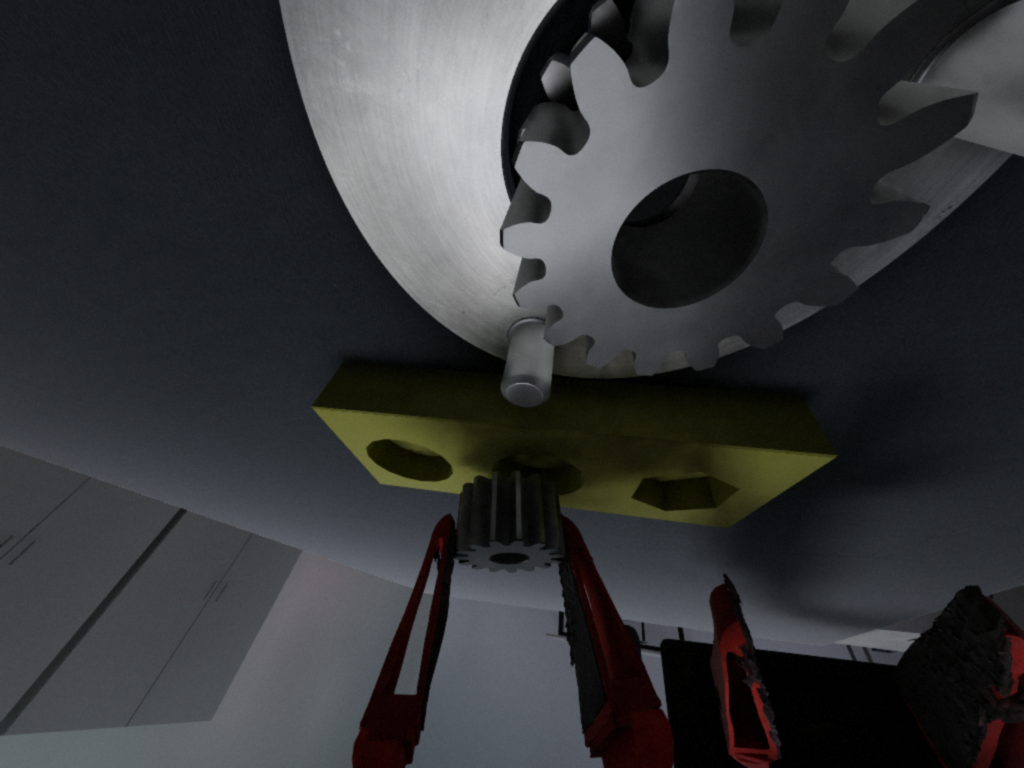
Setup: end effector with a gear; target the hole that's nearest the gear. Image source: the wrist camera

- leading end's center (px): (509, 493)
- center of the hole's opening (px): (537, 477)
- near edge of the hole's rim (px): (541, 455)
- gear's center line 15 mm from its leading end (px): (509, 529)
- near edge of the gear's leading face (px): (510, 469)
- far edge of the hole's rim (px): (534, 494)
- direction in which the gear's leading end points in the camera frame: [-0.01, -0.72, 0.70]
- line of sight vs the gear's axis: 66°
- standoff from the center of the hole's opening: 11.0 mm
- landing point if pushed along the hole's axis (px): (513, 470)

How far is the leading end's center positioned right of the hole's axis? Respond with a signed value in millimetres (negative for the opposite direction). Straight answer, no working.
-11.7

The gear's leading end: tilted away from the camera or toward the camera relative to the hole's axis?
away

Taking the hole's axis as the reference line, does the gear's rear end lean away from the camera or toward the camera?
toward

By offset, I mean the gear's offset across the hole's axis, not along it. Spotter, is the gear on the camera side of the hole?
Yes

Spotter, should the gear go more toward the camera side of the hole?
No
